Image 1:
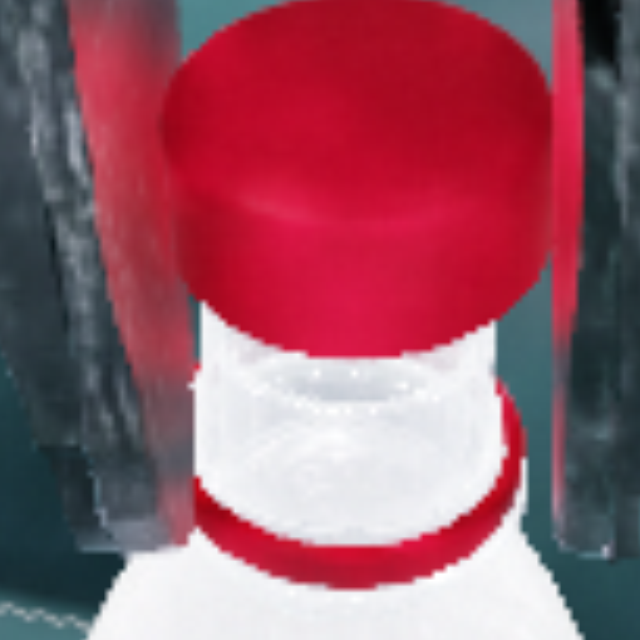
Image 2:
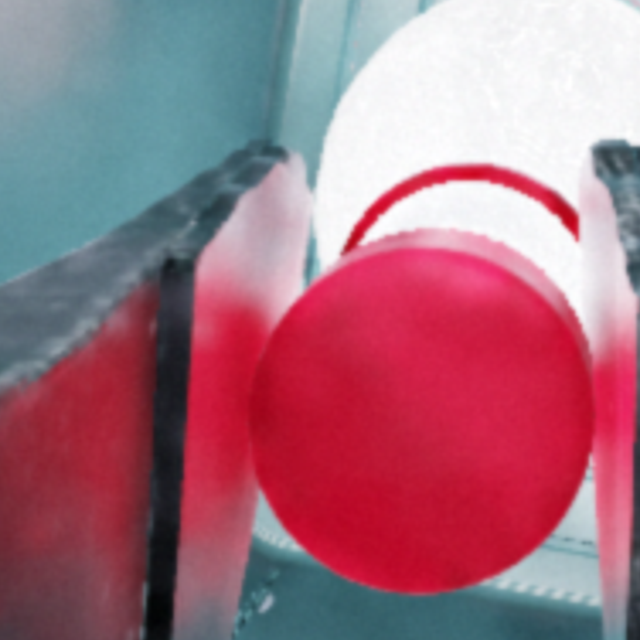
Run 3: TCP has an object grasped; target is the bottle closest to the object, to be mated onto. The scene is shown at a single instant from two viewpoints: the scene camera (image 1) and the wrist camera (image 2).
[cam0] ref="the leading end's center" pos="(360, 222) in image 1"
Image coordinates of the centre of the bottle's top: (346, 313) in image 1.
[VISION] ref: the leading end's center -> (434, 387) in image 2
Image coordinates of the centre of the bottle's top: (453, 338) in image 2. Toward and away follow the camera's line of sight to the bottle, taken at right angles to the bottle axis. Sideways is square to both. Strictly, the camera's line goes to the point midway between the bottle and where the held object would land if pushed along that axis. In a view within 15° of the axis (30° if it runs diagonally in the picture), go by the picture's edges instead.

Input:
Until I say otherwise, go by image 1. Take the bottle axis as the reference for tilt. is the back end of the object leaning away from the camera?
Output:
no
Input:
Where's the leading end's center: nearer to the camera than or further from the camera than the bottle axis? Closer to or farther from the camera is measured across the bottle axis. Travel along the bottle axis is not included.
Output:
further
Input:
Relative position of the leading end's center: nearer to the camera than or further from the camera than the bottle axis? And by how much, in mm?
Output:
2.5 mm further
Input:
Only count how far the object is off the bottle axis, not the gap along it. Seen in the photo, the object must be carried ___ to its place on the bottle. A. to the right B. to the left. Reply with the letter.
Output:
B
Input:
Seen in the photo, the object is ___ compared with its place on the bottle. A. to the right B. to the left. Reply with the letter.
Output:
A
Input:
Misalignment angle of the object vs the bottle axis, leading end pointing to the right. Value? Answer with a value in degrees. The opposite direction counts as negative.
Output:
4
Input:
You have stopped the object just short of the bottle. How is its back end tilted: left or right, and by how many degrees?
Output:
Left, 4°
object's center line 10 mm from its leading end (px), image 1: (355, 128)
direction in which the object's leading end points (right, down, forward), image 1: [0.08, 0.81, 0.59]
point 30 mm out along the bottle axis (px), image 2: (402, 452)
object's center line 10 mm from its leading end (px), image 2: (423, 414)
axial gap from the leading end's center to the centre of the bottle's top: 7.7 mm
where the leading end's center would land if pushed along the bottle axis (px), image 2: (445, 362)
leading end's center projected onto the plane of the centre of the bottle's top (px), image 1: (358, 294)
